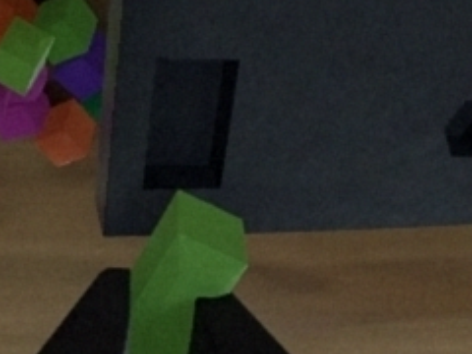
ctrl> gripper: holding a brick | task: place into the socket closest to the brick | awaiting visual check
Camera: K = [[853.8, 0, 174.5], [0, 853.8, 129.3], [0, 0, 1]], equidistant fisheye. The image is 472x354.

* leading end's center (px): [176, 260]
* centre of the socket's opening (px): [189, 126]
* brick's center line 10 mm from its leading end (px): [175, 310]
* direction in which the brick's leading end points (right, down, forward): [0.01, -0.38, 0.93]
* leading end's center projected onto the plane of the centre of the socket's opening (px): [146, 173]
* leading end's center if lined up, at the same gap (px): [228, 207]
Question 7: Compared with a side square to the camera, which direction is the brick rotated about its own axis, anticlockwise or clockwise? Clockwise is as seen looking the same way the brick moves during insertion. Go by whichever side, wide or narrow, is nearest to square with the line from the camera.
clockwise
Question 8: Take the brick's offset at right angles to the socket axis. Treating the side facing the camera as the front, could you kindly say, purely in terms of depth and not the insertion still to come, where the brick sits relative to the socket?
Behind it
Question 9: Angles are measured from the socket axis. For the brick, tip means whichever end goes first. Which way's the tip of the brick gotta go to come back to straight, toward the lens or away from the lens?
Toward
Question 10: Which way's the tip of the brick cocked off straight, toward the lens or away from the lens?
Away
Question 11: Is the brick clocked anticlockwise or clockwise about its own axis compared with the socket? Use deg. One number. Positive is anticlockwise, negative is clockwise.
-22
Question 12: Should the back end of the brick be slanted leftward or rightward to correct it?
It should be slanted rightward.
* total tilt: 13°
